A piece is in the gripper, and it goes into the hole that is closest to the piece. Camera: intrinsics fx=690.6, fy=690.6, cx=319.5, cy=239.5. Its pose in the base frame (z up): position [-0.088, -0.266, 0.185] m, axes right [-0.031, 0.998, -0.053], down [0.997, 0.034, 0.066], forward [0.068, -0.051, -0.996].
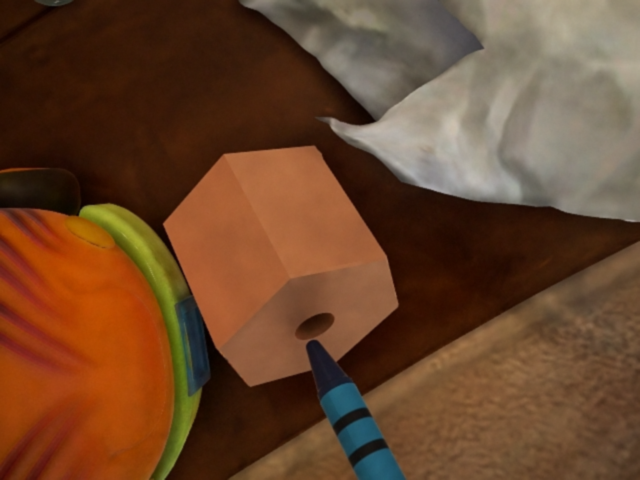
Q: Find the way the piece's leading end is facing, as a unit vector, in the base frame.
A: [-0.68, -0.48, -0.56]

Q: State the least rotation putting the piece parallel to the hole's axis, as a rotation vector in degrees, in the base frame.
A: [0, -1, 0]

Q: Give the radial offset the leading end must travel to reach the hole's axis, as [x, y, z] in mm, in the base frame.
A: [-1.2, 1.8, -0.2]
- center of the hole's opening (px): (314,326)
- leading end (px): (310,341)
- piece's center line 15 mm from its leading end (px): (343,405)
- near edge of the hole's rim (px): (310,317)
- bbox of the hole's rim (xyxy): [294, 312, 334, 339]
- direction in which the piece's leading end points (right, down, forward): [-0.43, -0.73, 0.53]
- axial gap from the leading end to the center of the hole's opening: 2.5 mm
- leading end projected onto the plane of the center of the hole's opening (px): (305,332)
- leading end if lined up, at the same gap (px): (320,336)
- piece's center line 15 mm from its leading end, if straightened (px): (343,404)
